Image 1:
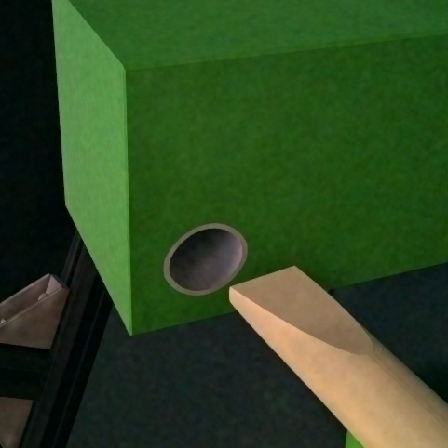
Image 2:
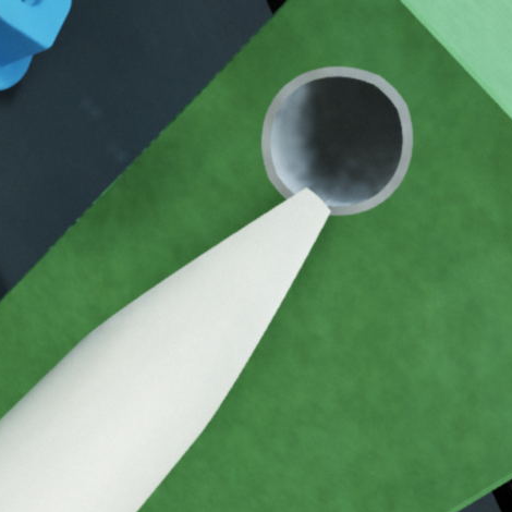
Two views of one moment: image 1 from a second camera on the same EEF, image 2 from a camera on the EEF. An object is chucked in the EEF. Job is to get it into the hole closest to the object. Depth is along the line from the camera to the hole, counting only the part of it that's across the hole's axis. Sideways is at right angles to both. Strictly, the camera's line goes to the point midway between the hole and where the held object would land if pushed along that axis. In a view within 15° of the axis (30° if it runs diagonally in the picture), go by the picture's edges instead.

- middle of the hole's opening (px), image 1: x=206, y=260
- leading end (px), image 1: x=261, y=282
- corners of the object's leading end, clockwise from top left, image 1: x=227, y=284, x=294, y=263, x=293, y=279, x=227, y=301
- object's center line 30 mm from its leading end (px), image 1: x=367, y=388
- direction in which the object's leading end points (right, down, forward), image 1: [-0.49, -0.42, 0.76]
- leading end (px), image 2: x=278, y=237
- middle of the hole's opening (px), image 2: x=335, y=143
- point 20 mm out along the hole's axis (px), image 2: x=268, y=209
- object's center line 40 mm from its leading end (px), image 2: x=72, y=462
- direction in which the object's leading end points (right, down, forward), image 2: [0.53, -0.50, 0.68]
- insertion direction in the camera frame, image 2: [0.48, -0.44, 0.76]
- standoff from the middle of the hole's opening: 1.3 cm
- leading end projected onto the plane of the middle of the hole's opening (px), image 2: x=320, y=192
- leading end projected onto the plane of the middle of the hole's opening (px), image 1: x=231, y=242
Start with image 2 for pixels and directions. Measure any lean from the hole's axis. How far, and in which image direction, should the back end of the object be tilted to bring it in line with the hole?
3° to the right
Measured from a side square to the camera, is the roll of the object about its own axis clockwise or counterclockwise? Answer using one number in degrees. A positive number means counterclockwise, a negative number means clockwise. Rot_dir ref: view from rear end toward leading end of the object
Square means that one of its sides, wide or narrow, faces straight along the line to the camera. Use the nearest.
-3
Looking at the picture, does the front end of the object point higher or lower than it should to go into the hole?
higher
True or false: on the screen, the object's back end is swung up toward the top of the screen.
False
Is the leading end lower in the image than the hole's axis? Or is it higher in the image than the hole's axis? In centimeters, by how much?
lower, 0.5 cm
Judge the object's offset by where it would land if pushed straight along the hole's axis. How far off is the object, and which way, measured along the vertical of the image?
5 mm toward the bottom
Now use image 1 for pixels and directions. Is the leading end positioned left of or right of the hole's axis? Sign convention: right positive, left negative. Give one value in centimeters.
0.6
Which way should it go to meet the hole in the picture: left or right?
Left
